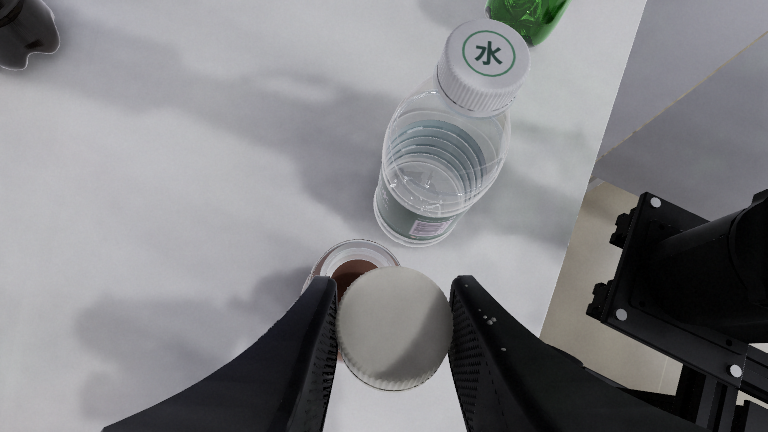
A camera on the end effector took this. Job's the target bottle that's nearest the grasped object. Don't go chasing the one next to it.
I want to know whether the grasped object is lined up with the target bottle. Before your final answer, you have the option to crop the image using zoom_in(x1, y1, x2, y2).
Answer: zoom_in(260, 162, 530, 432)
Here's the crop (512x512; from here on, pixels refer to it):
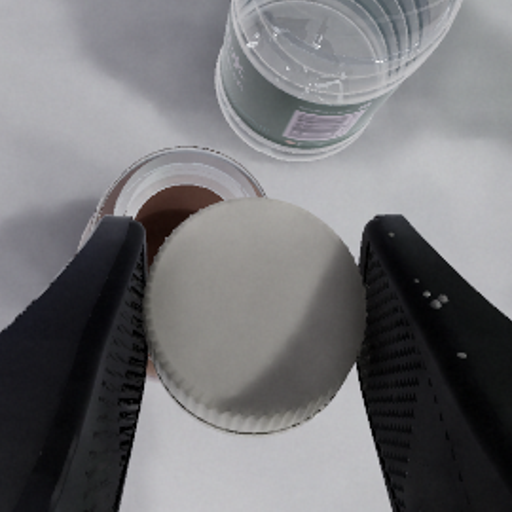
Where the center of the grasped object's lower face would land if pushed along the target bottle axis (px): (247, 328)
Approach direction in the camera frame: [-0.08, 0.29, 0.95]
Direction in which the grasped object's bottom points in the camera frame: [-0.01, 0.50, 0.87]
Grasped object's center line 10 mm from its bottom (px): (253, 309)
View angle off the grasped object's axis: 15°
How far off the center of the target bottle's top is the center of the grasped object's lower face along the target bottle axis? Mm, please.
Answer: Unclear when looking along the axis: about 1 to 16 mm. A look from the side would settle it.
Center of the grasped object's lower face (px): (251, 327)
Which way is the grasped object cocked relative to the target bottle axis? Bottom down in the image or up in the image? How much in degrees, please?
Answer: 13° down
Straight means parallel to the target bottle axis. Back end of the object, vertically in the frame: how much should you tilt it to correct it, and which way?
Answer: 13°, down
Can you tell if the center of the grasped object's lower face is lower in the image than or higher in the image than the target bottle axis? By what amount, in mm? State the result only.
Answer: 16.9 mm lower
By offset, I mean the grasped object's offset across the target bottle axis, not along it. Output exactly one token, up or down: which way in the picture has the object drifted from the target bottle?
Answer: down
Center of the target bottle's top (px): (188, 224)
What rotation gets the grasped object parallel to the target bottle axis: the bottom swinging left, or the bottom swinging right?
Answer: Left
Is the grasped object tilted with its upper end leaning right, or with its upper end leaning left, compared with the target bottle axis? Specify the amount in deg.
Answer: 4° left
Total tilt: 13°
